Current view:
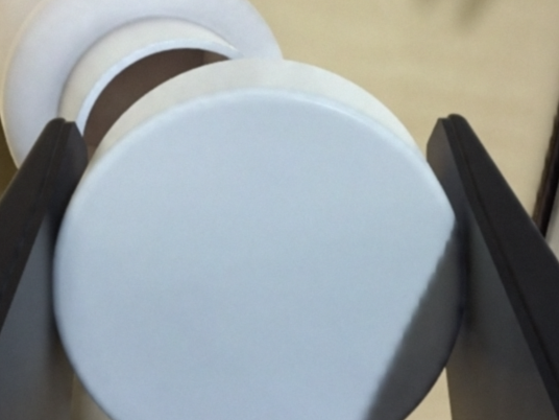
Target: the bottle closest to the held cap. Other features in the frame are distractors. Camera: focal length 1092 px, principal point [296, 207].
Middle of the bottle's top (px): [183, 148]
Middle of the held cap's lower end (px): [259, 239]
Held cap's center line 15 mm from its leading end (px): [260, 283]
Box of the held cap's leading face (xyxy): [75, 57, 440, 405]
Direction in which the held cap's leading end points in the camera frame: [-0.04, -0.29, 0.96]
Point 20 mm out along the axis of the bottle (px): [215, 189]
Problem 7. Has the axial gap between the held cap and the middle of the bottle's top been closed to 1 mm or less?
No
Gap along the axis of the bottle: 39.7 mm
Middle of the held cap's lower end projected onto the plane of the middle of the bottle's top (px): [186, 149]
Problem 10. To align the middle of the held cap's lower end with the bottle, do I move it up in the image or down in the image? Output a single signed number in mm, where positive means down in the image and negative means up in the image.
-0.1
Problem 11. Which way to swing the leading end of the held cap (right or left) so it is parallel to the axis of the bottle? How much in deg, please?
Left, 16°
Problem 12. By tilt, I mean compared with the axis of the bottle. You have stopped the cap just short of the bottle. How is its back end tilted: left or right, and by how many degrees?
Left, 16°
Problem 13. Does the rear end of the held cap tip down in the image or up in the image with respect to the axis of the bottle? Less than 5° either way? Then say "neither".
neither
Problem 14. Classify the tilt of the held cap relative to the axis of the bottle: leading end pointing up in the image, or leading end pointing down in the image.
Down
